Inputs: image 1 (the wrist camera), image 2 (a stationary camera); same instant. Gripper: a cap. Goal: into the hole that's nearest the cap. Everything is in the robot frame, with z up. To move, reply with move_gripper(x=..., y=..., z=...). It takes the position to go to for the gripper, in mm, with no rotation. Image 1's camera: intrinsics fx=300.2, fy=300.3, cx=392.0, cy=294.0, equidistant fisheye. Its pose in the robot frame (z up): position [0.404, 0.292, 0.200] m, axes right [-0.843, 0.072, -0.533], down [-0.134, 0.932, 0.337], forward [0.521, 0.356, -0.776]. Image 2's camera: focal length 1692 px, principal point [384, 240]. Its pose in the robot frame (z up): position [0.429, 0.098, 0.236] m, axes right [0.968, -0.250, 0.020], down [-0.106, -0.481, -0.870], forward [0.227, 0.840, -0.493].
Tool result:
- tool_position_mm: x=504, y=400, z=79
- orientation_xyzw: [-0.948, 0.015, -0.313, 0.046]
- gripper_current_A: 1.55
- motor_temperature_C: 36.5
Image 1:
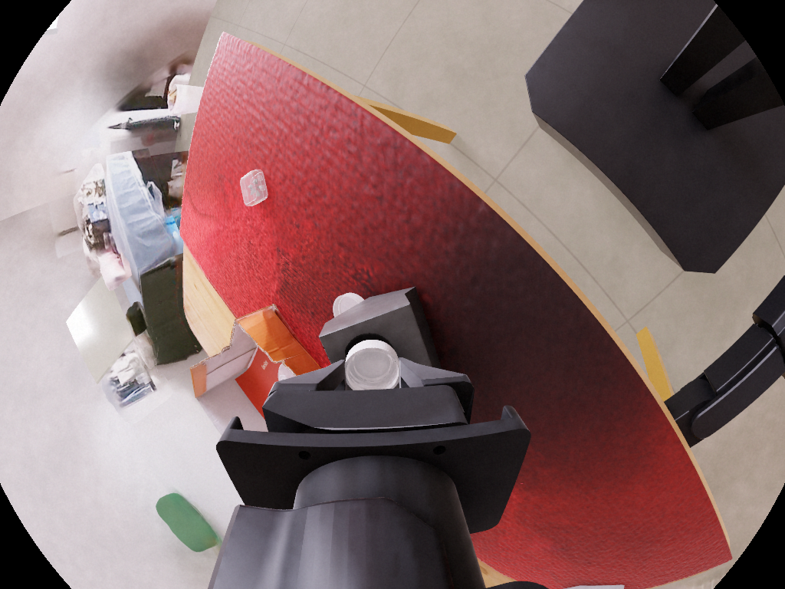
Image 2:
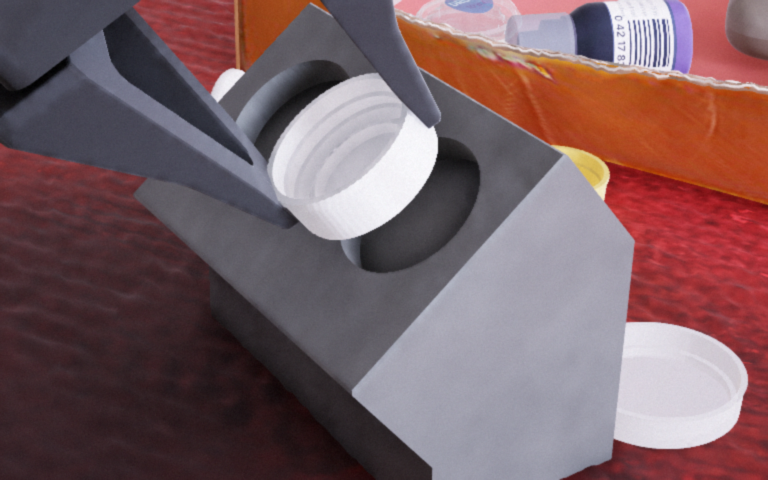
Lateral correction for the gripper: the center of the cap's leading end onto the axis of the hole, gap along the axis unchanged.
move_gripper(x=505, y=402, z=80)

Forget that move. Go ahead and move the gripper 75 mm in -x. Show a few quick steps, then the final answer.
Now at x=504, y=400, z=79
Move by x=-75, y=0, z=0
x: 504 - 75 = 429
y: 400 + 0 = 400
z: 79 + 0 = 79
So: move_gripper(x=429, y=400, z=79)
